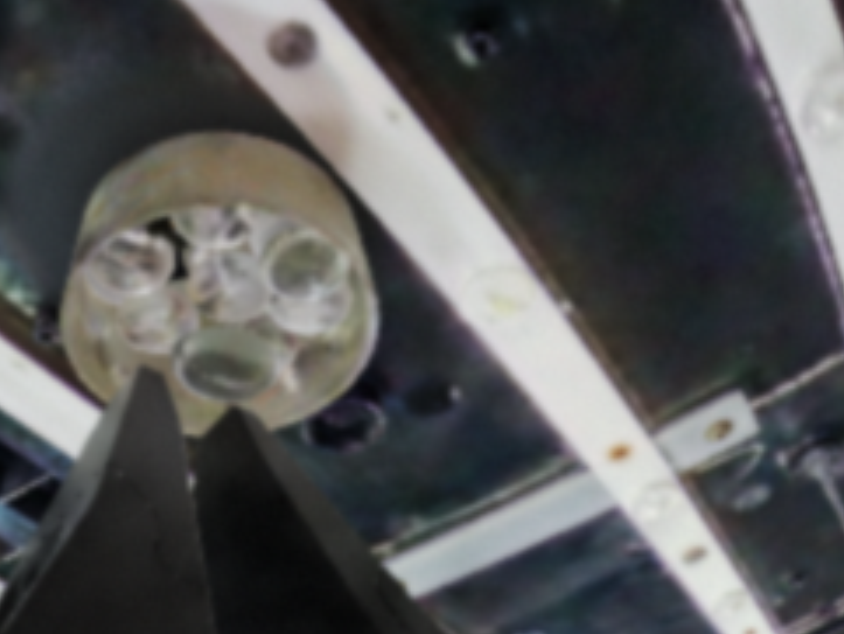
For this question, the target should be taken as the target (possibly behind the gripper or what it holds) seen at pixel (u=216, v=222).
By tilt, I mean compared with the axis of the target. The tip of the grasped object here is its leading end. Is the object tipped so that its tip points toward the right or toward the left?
Its tip points toward the right.
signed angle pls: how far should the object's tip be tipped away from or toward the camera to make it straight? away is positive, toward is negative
+12°
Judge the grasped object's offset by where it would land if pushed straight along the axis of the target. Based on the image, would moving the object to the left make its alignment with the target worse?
No
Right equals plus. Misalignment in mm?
0.9 mm
